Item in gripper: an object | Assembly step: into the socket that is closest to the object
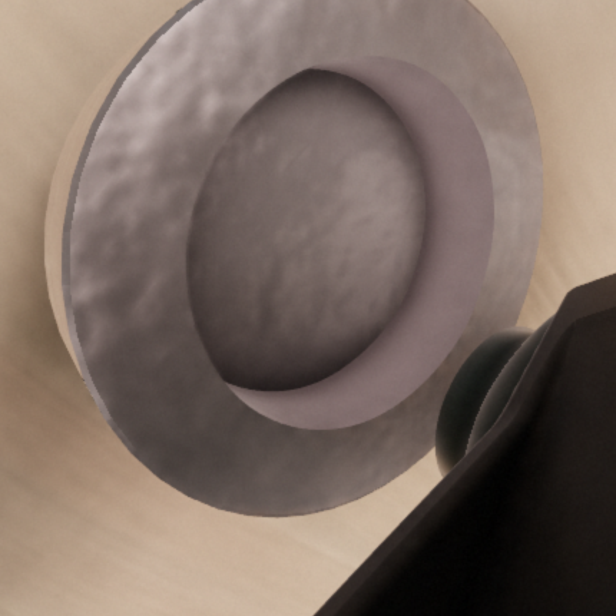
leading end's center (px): (498, 411)
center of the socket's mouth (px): (370, 248)
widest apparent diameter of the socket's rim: 381 px
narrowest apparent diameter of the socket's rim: 297 px
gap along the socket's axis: 17.0 mm
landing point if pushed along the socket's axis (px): (436, 382)

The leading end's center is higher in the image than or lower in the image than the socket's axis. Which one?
lower

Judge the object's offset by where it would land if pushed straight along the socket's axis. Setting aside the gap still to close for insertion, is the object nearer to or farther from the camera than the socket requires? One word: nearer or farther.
farther

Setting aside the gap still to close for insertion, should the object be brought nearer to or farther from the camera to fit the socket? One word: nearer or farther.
nearer
